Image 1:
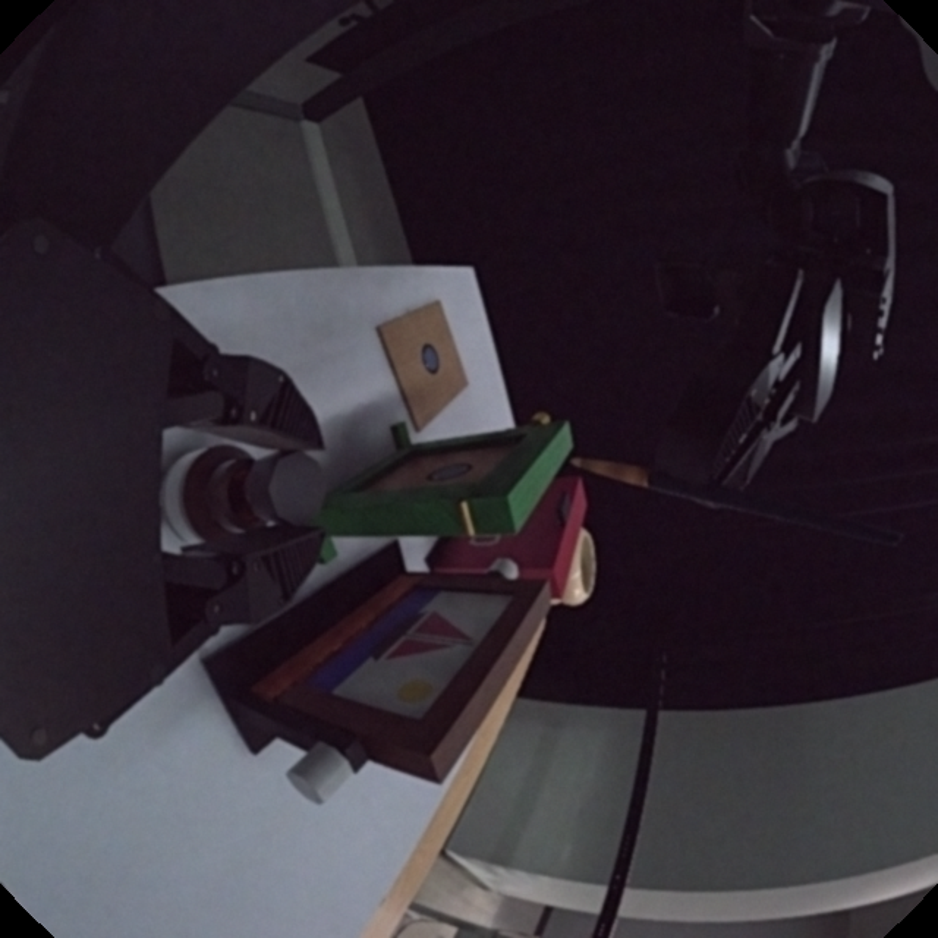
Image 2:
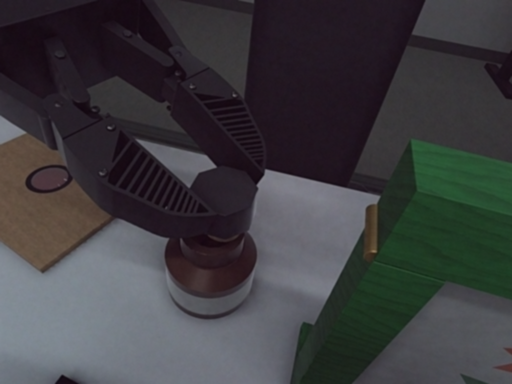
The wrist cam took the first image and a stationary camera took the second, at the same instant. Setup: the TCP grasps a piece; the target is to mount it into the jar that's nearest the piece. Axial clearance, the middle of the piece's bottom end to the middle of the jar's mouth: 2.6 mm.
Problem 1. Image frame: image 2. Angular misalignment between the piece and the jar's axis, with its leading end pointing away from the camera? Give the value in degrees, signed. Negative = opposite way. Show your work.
Leading end at [223, 227]
20 mm back along its center line: [223, 201]
If it were straight, that would be at [225, 200]
The difference has a component of 1.5 px nearer to the camera
At about 1.48 px/mm, that's 1.5 / 1.48 = 1.0 mm
Its rear end leans asin(1.0 / 20) = 3° that way, so its leading end points further from the camera
So: 3

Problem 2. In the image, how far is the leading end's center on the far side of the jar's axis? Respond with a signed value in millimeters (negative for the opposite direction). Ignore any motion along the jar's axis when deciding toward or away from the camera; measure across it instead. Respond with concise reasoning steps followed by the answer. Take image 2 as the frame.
Image 2: leading end at [223, 227], jar at [212, 228]
Image 1: leading end at [261, 487], jar at [249, 494]
Let g be the gap along the axis, d the offset away from image 2's camera, and s the offset to the right in image 2
s ≈ 5.6 mm
In image 2 it looks 1.0 mm out along the axis: 0.64 g + 0.77 d - 0.02 s = 1.0
In image 1 it looks 5.7 mm out along the axis: 0.55 g - 0.48 d + 0.68 s = 5.7
Solving: g = 2.7 mm, d = -0.8 mm
So: -0.8

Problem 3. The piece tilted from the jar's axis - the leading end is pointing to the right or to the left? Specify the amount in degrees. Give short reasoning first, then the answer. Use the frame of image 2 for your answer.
Leading end at [223, 227]
20 mm back along its center line: [223, 201]
If it were straight, that would be at [225, 200]
The difference has a component of 2.1 px to the left
At about 2.08 px/mm, that's 2.1 / 2.08 = 1.0 mm
Its rear end leans asin(1.0 / 20) = 3° that way, so its leading end points to the right
So: right, 3°
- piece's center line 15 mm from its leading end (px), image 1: [279, 488]
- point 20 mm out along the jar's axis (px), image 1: [274, 492]
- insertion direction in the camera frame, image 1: [-0.88, 0.10, 0.46]
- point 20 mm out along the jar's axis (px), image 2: [214, 202]
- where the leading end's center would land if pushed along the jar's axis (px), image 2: [223, 230]
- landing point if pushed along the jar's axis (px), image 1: [258, 488]

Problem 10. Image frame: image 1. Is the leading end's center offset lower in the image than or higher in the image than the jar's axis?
higher

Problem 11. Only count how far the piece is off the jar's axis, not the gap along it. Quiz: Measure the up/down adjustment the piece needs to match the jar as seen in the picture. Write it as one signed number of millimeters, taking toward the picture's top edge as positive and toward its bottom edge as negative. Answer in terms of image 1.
-2.5 mm
